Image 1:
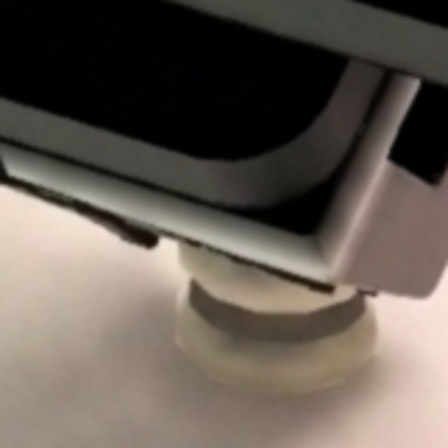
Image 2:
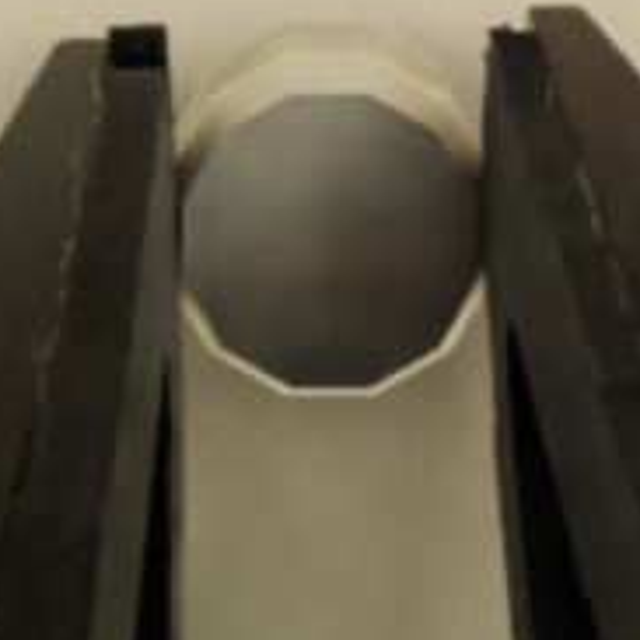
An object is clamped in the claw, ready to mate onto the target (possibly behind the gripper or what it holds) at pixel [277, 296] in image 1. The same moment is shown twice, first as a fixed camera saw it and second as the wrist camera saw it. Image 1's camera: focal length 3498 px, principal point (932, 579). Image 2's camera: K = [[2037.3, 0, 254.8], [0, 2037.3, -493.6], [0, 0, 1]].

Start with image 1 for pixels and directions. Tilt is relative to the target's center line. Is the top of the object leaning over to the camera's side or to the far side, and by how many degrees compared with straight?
To the camera's side, 3 degrees.

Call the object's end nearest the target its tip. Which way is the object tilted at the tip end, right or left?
Right

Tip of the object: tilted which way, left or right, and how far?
2° to the right
